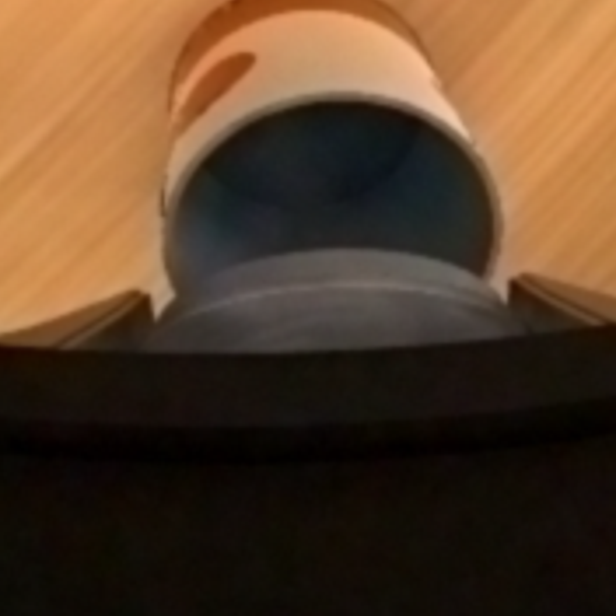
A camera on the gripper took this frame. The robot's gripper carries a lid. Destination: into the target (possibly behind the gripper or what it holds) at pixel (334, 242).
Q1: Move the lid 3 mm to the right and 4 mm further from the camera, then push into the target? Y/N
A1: No. That move goes the wrong way. Tilt the lid's back end 6.6° to the right and 26.2° nearer to the camera, pivoting on its leading end. Shift the lid 3 mm to the right and 4 mm nearer to the camera. Then guide it straight in.

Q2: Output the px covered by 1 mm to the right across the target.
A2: 7.8

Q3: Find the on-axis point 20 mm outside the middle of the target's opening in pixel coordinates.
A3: (350, 314)

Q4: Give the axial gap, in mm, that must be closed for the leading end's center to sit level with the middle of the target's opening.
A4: 20 mm

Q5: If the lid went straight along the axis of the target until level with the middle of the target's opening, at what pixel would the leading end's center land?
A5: (318, 270)

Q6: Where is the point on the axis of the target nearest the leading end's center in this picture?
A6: (350, 312)
